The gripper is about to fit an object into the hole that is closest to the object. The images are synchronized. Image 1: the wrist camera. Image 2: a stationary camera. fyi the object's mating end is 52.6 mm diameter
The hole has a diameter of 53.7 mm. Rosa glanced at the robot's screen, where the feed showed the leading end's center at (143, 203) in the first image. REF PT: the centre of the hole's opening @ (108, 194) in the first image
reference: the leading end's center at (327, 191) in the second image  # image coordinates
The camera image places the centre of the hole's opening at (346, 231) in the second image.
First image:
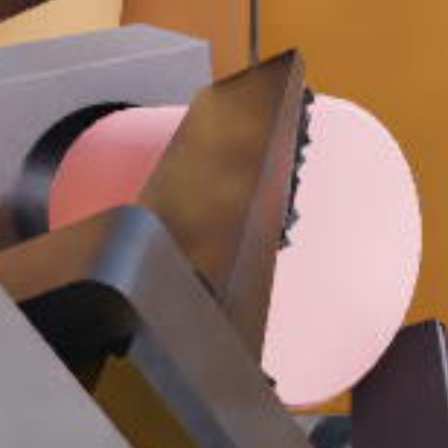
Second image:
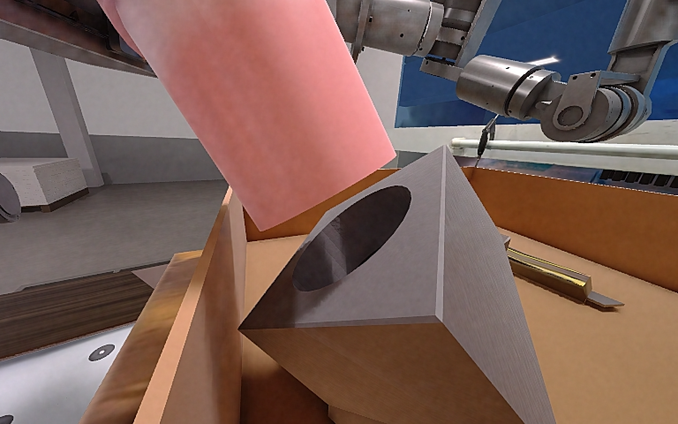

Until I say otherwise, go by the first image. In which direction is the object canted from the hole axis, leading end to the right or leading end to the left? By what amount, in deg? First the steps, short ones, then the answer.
Leading end at (143, 203)
50 mm back along its center line: (250, 232)
If it were straight, that would be at (237, 279)
The difference has a component of 16.0 px to the right
At about 4.23 px/mm, that's 16.0 / 4.23 = 3.8 mm
Its tail end leans asin(3.8 / 50) = 4° that way, so its leading end points to the left
Final answer: left, 4 deg
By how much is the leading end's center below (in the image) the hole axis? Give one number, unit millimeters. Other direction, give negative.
-1.8
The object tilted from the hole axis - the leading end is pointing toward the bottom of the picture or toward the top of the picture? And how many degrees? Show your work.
Leading end at (143, 203)
50 mm back along its center line: (250, 232)
If it were straight, that would be at (237, 279)
The difference has a component of 40.5 px toward the top of the picture
At about 4.39 px/mm, that's 40.5 / 4.39 = 9.2 mm
Its tail end leans asin(9.2 / 50) = 11° that way, so its leading end points toward the bottom of the picture
Final answer: down, 11 deg
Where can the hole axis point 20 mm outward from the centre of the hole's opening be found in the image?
(135, 217)
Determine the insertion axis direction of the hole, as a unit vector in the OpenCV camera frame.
[-0.53, -0.19, 0.82]
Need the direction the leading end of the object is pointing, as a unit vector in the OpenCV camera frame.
[-0.59, 0.01, 0.81]
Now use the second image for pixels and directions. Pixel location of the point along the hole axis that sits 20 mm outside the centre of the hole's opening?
(312, 190)
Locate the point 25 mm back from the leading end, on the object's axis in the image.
(290, 125)
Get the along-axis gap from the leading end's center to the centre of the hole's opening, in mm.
16.4 mm
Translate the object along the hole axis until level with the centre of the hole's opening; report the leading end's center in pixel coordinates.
(355, 225)
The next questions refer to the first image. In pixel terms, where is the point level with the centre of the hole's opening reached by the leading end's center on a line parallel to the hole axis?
(120, 185)
